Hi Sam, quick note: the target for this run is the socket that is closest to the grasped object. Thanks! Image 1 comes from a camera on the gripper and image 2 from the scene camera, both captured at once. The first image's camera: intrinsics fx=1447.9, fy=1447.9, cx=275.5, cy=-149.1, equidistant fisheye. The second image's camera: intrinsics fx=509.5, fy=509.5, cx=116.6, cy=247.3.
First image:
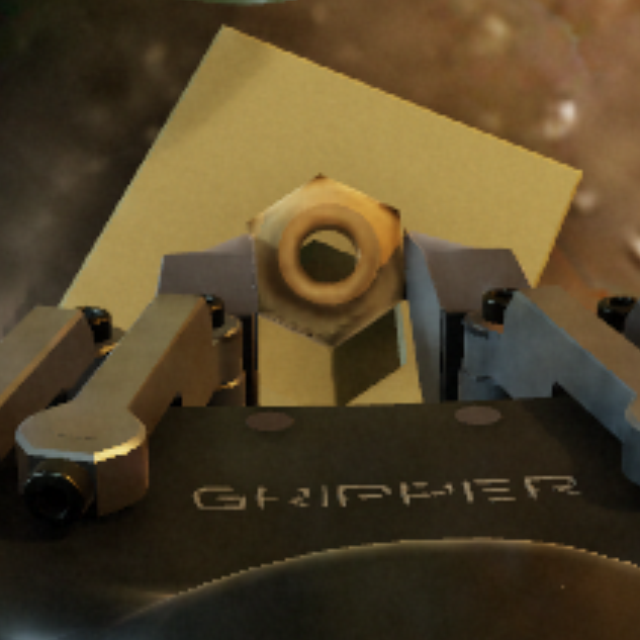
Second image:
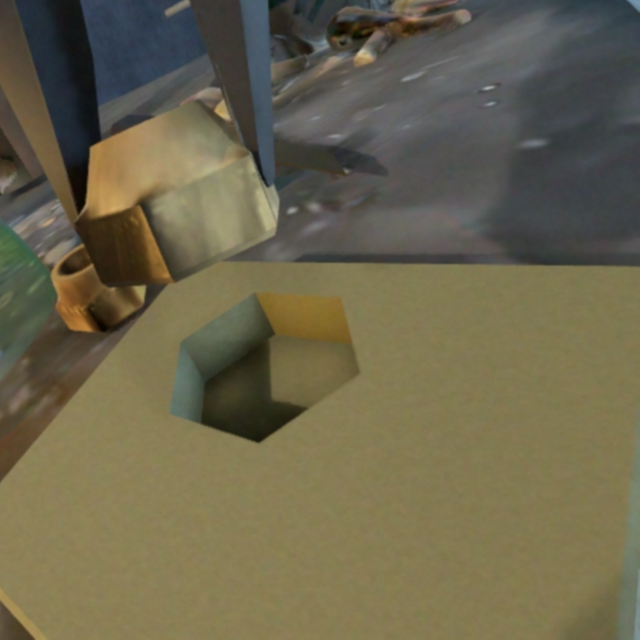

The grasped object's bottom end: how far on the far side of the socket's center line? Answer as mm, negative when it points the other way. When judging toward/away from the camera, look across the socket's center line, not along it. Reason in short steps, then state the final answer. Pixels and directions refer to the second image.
The second image: lower end at (195, 247), socket at (256, 354)
The first image: lower end at (324, 266), socket at (321, 325)
Let g be the gap along the axis, d the offset away from the second image's camera, and s the offset to the right in the second image
s ≈ -0.7 mm
In the second image it looks 16.4 mm out along the axis: 0.76 g + 0.65 d = 16.4
In the first image it looks 9.7 mm out along the axis: 0.32 g - 0.84 d - 0.44 s = 9.7
Solving: g = 23.5 mm, d = -2.2 mm
Answer: -2.2
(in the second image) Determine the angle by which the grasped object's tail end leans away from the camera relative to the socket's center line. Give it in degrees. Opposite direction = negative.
14
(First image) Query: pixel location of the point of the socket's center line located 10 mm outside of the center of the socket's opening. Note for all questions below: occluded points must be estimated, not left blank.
(323, 307)
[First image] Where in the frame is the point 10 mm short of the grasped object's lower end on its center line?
(327, 260)
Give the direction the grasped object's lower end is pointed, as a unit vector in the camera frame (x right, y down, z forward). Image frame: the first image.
[-0.01, 0.39, 0.92]
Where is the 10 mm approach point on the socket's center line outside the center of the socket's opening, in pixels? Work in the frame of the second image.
(232, 308)
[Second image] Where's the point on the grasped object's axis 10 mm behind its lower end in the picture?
(167, 181)
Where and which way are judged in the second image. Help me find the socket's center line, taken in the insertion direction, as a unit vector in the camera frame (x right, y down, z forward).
[0.48, 0.79, 0.39]
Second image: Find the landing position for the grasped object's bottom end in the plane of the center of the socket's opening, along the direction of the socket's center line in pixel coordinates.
(257, 365)
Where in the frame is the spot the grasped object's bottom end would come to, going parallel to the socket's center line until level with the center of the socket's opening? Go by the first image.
(320, 312)
